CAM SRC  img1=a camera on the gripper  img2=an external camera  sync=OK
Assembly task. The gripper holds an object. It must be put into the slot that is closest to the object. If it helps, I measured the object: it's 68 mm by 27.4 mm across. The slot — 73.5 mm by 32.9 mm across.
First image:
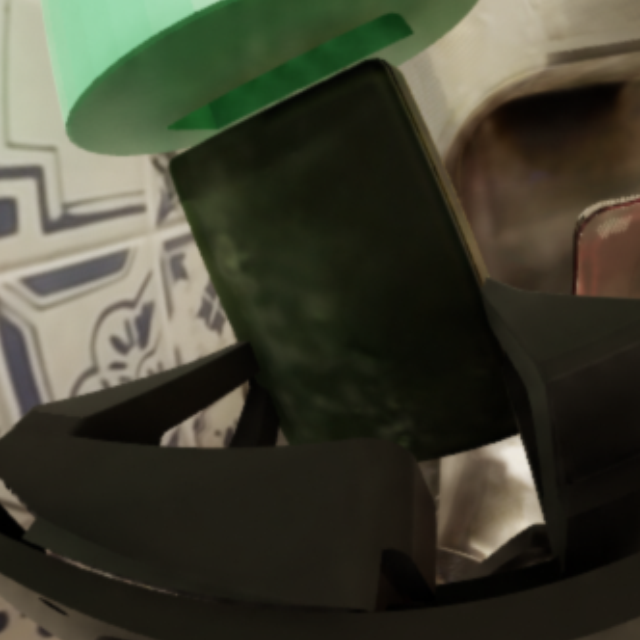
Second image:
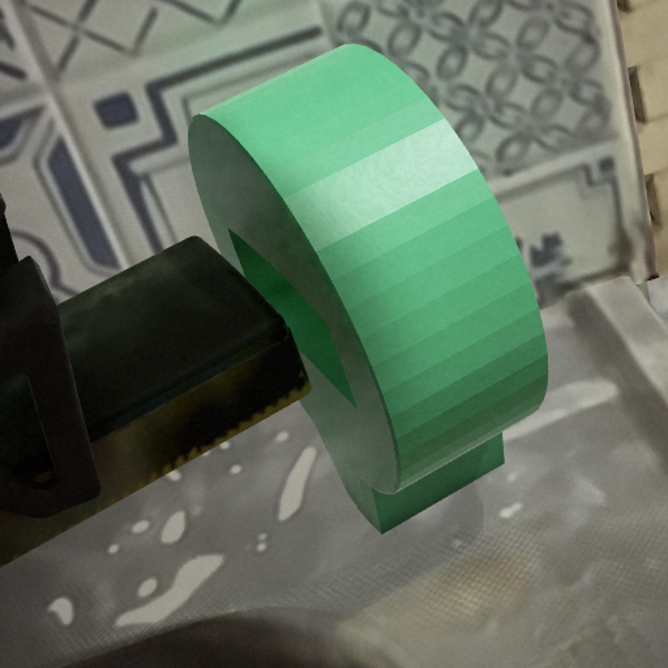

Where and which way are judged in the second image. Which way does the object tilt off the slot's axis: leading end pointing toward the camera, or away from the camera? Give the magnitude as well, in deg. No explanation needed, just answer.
1 degree away
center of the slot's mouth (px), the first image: (287, 80)
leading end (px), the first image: (276, 111)
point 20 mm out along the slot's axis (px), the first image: (313, 146)
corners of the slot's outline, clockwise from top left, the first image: (156, 130), (394, 6), (414, 33), (217, 129)
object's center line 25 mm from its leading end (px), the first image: (311, 196)
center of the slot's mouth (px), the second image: (286, 309)
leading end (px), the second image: (253, 303)
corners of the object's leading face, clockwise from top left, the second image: (197, 226), (286, 311), (315, 387), (225, 296)
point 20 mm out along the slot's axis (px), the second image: (226, 341)
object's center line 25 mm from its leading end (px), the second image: (177, 343)
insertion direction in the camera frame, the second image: [0.86, -0.46, 0.22]
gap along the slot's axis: 7.6 mm
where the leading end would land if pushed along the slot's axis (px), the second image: (275, 291)
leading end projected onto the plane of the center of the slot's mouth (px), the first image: (266, 86)
